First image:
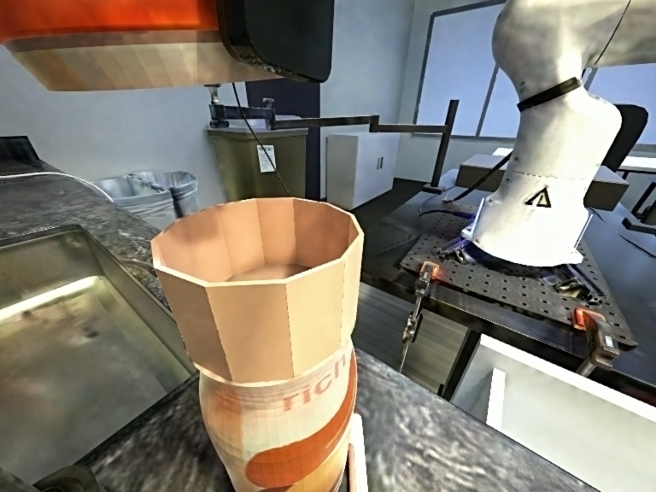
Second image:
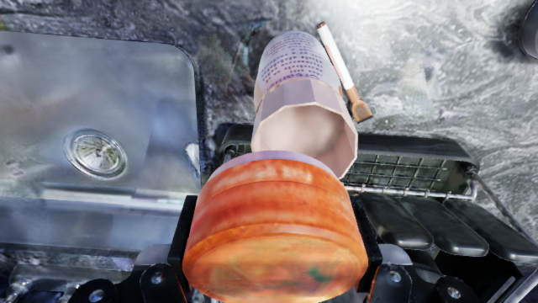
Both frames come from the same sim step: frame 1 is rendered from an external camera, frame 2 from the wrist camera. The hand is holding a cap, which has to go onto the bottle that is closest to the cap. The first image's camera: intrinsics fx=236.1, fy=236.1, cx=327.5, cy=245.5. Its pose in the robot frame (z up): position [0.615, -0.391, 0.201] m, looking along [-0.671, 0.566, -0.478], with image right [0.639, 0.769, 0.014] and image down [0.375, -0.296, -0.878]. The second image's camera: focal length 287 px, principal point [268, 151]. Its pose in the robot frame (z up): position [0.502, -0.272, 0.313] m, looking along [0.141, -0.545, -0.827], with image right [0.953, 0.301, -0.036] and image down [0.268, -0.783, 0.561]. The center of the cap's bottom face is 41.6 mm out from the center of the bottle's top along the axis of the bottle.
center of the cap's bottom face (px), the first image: [202, 77]
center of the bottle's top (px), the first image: [265, 225]
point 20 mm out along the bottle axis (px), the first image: [258, 163]
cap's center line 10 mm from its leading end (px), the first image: [188, 29]
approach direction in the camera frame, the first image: [-0.01, 0.88, 0.48]
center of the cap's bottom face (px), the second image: [272, 198]
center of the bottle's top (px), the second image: [304, 151]
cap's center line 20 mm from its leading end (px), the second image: [273, 236]
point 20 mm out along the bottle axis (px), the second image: [306, 171]
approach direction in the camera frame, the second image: [0.04, -0.56, 0.83]
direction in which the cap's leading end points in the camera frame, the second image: [-0.02, -0.70, 0.72]
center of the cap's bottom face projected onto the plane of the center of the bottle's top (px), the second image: [274, 151]
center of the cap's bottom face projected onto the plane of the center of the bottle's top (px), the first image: [230, 214]
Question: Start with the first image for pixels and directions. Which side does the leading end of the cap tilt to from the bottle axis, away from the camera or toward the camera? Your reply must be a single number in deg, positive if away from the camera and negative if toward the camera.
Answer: +8
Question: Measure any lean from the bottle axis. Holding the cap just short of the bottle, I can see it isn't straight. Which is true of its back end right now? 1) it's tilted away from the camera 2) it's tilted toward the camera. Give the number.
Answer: 2
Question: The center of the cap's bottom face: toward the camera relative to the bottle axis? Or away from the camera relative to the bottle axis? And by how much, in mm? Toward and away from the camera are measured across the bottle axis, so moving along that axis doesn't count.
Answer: 14.2 mm away
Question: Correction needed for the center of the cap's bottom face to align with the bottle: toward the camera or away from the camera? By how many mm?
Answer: 14.2 mm toward
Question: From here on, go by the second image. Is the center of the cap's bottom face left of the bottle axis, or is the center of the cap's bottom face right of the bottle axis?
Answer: left
